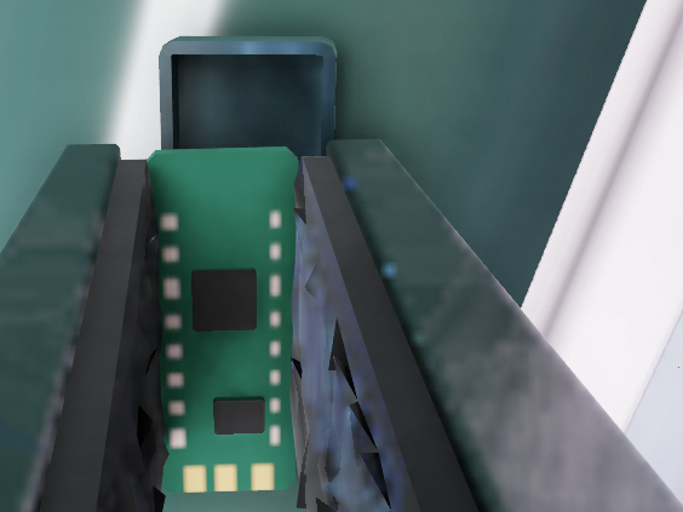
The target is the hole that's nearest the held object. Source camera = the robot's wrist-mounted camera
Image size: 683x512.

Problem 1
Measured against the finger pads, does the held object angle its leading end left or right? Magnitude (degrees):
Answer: 0 degrees
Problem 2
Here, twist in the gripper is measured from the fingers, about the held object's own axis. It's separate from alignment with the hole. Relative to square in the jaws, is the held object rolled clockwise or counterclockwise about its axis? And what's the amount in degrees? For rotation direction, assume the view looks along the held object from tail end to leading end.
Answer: 0 degrees
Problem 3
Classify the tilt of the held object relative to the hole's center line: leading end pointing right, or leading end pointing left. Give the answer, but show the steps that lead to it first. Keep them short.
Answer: Leading end at (224, 326)
10 mm back along its center line: (228, 390)
If it were straight, that would be at (205, 382)
The difference has a component of 24.5 px right
At about 14.66 px/mm, that's 24.5 / 14.66 = 1.7 mm
Its tail end leans asin(1.7 / 10) = 10° that way, so its leading end points left
Answer: Left
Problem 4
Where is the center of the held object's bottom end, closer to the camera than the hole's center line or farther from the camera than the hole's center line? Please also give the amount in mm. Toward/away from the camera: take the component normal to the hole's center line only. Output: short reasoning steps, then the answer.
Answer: Leading end at (224, 326), hole at (246, 228)
Gap along the axis ≈ 14.8 mm
Pushed straight in, it lands at (245, 264)
Its miss has a component of 34.2 px farther from the camera
Scale that way ≈ 10.46 px/mm
Offset = 34.2 / 10.46 = 3.3 mm
Answer: 3.3 mm farther
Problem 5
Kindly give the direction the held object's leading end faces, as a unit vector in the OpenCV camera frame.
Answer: [-0.01, -0.38, 0.93]
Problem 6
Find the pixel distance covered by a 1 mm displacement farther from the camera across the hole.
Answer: 10.6
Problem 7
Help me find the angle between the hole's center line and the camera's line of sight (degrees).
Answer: 18
